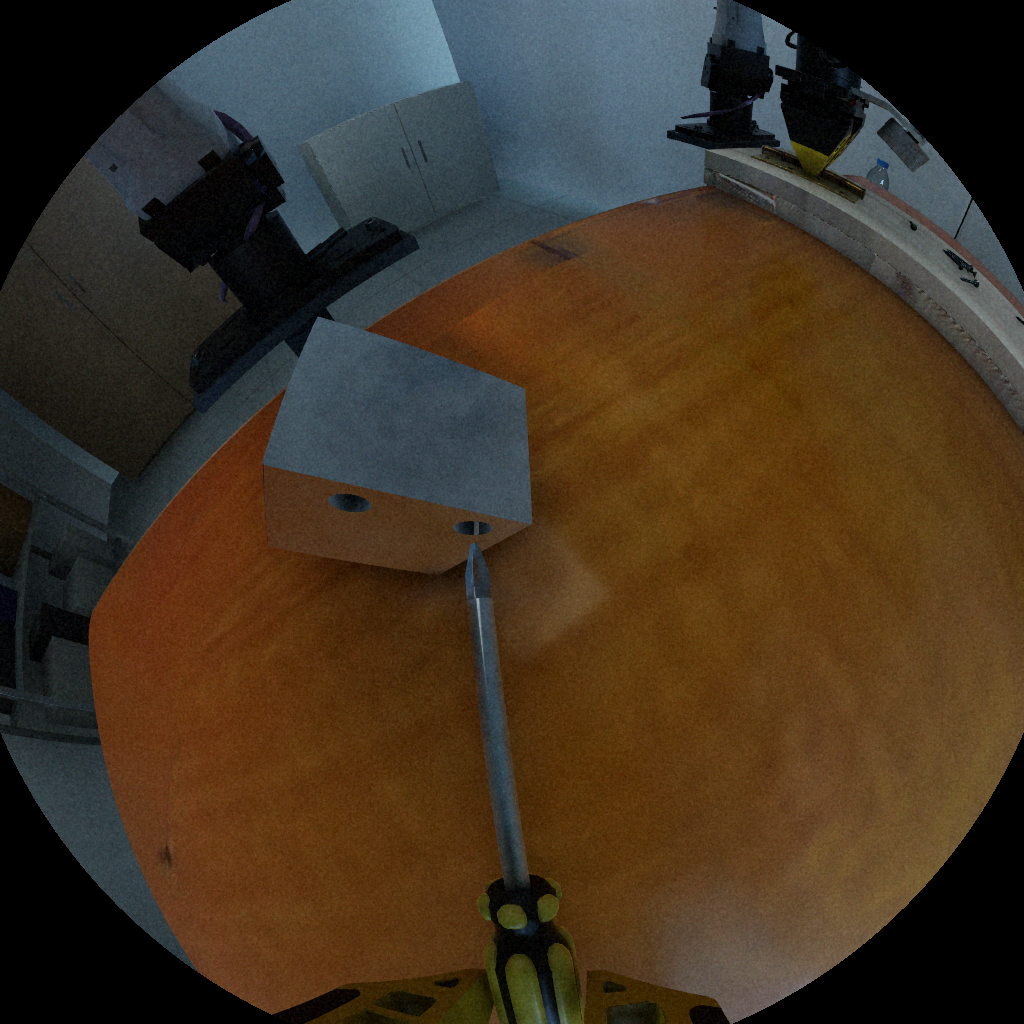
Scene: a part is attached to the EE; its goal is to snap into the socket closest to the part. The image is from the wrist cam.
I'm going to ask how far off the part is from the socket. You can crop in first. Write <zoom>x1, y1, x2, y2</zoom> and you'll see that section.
<zoom>400, 460, 590, 650</zoom>
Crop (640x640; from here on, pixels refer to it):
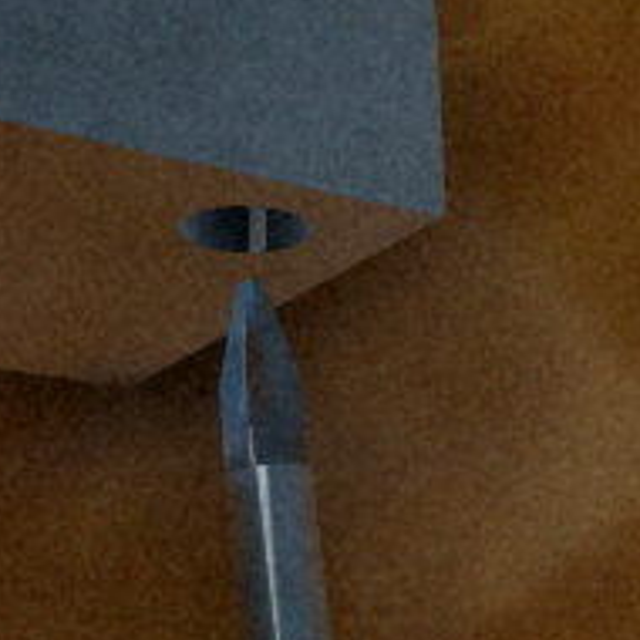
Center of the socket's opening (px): (245, 230)
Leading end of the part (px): (249, 281)
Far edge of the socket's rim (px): (244, 253)
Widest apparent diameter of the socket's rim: 132 px
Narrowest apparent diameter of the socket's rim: 47 px
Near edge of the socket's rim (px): (245, 205)
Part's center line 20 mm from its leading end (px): (279, 580)
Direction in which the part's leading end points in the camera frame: [-0.12, -0.92, 0.38]
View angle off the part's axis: 71.4°
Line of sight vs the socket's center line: 69.2°
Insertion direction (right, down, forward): [-0.03, -0.92, 0.39]
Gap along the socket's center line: 5.7 mm
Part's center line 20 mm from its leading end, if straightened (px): (249, 582)
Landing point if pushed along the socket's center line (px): (250, 203)

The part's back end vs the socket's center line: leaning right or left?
Right

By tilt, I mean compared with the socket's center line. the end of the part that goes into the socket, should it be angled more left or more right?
right

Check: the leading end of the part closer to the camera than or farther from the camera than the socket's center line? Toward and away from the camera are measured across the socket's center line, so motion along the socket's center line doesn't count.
Closer

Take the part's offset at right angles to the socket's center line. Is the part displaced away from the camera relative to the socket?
No
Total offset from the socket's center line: 5.3 mm
